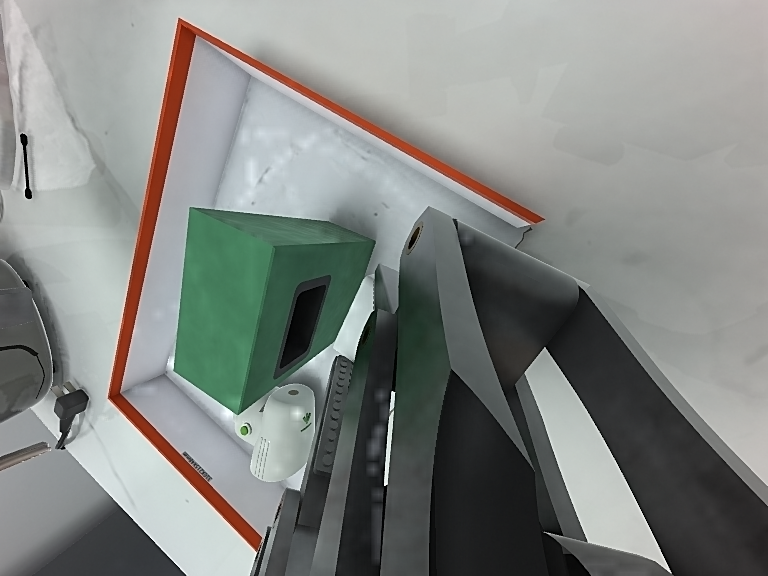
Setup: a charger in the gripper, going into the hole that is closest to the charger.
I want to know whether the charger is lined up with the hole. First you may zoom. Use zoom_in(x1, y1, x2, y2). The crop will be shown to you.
zoom_in(250, 210, 500, 460)
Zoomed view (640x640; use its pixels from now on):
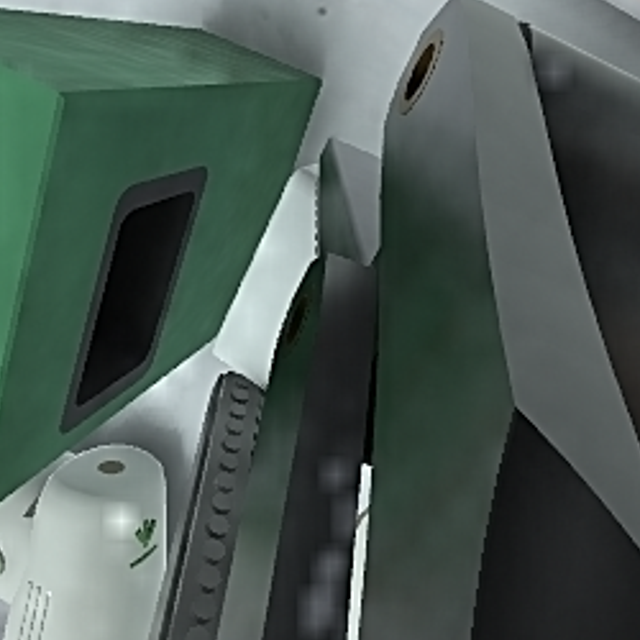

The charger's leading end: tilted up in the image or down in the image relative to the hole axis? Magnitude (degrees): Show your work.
Leading end at (274, 252)
10 mm back along its center line: (316, 279)
If it were straight, that would be at (319, 274)
The difference has a component of 5.2 px down in the image
At about 5.25 px/mm, that's 5.2 / 5.25 = 1.0 mm
Its back end leans asin(1.0 / 10) = 6° that way, so its leading end points up in the image
Final answer: 6° up

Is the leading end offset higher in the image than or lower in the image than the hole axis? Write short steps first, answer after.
Leading end at (274, 252), hole at (137, 296)
Gap along the axis ≈ 19.8 mm
Pushed straight in, it lands at (189, 210)
Its miss has a component of 100.0 px up in the image
Scale that way ≈ 5.16 px/mm
Offset = 100.0 / 5.16 = 19.4 mm
Final answer: Higher

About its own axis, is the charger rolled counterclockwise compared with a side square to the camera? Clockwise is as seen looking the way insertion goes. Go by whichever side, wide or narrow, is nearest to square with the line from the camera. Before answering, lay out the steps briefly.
Across its leading end, its midline runs from (234, 335) to (317, 160)
Square to the camera, that would run from (215, 344) to (330, 164)
So it's rolled about 26° counterclockwise
Final answer: Yes

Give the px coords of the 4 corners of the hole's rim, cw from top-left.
(123, 212), (197, 188), (147, 360), (72, 412)

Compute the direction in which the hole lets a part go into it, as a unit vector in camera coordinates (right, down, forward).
[-0.89, -0.40, 0.23]
